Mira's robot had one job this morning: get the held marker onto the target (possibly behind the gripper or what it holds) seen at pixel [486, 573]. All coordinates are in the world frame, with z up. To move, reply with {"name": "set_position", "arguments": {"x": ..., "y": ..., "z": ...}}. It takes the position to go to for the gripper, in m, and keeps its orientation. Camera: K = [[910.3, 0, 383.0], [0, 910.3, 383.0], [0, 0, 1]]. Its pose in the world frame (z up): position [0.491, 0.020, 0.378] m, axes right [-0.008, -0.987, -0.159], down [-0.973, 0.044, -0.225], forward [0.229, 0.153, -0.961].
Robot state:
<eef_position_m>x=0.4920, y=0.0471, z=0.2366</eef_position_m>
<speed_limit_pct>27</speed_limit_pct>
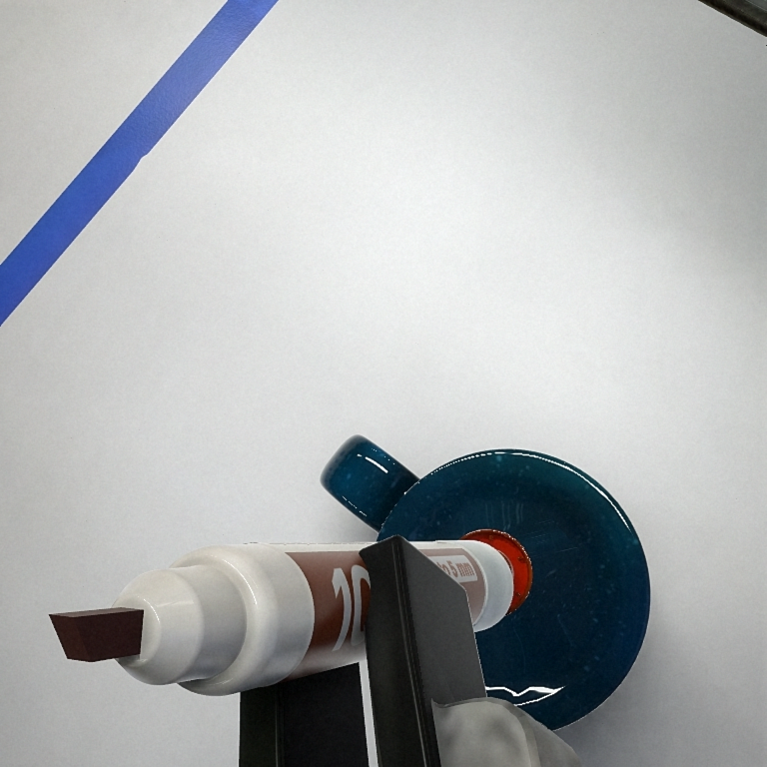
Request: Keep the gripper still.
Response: {"name": "set_position", "arguments": {"x": 0.4920, "y": 0.0471, "z": 0.2366}}
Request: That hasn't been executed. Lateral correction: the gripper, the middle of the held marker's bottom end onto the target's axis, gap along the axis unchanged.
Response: {"name": "set_position", "arguments": {"x": 0.4945, "y": 0.0441, "z": 0.2366}}
